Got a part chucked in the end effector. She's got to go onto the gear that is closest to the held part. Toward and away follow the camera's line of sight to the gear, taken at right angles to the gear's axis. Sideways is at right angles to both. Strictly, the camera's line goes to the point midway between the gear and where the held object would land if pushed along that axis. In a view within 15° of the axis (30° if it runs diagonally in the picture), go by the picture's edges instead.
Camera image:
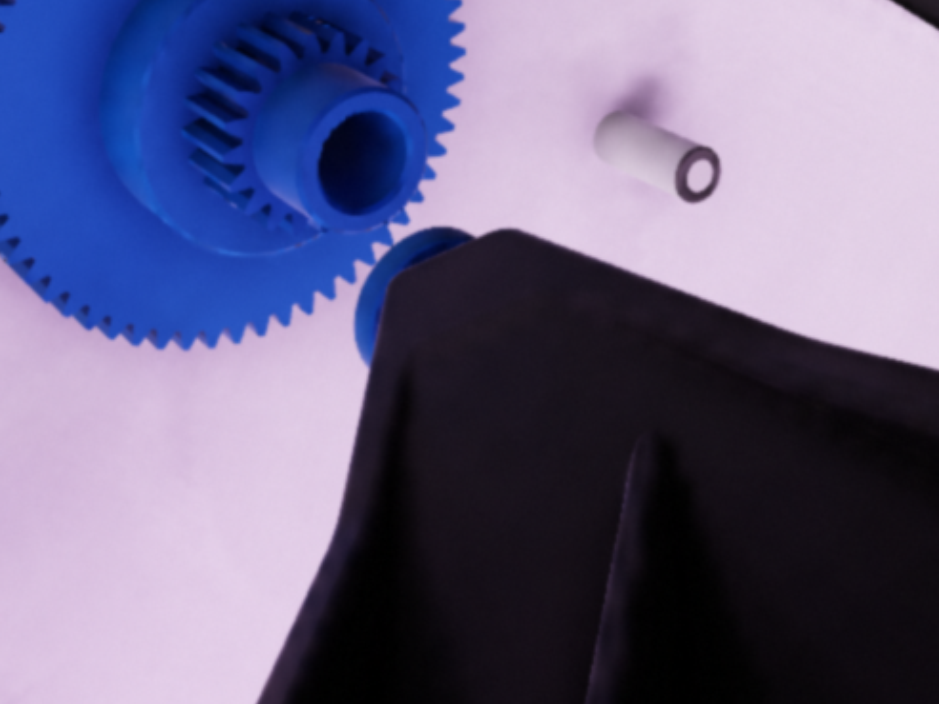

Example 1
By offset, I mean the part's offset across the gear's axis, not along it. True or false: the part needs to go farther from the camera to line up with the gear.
True

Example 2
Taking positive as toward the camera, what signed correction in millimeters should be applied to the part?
-2.5 mm
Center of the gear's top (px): [365, 161]
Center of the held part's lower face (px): [424, 304]
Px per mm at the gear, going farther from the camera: 8.2
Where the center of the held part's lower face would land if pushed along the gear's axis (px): [303, 221]
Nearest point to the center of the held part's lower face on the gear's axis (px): [491, 235]
